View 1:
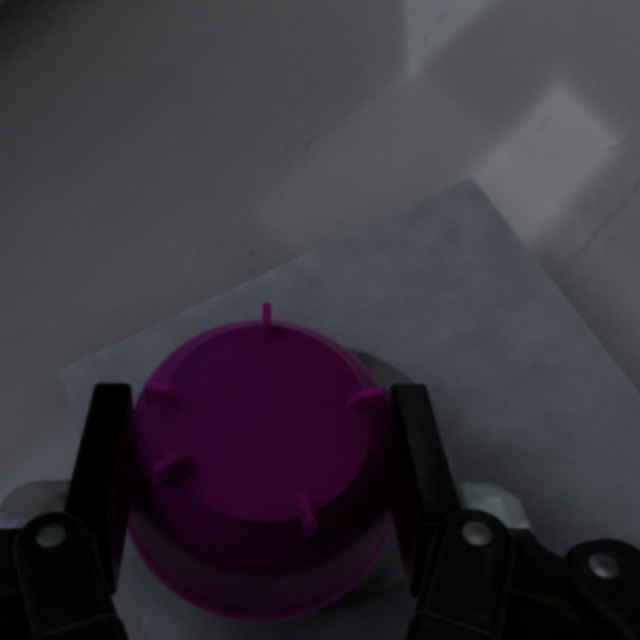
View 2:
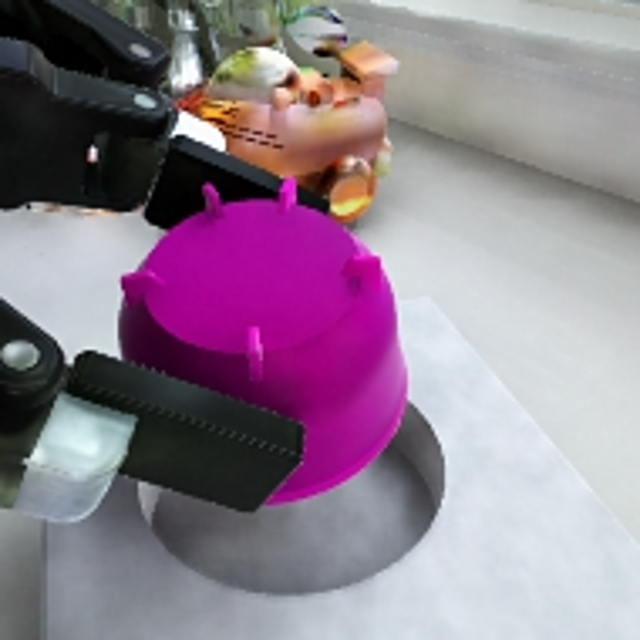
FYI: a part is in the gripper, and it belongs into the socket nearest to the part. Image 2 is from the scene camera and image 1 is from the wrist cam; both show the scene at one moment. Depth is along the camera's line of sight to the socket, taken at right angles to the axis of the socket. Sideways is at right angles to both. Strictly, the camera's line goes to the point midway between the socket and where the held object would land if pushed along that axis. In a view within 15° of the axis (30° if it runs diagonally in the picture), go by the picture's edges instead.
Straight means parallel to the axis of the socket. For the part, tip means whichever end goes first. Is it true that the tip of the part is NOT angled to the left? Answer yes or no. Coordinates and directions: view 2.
yes

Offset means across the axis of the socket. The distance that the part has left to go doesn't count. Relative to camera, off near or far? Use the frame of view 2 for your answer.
Far

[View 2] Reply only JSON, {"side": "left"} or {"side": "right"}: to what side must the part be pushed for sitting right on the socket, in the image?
{"side": "right"}

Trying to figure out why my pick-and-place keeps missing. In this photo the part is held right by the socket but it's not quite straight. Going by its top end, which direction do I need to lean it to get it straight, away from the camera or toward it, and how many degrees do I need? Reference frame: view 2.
Away from the camera, 12°

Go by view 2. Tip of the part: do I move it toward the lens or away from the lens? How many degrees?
Toward the lens, 12°

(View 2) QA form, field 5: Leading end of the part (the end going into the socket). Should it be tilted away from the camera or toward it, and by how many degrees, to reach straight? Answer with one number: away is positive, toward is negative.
-12°
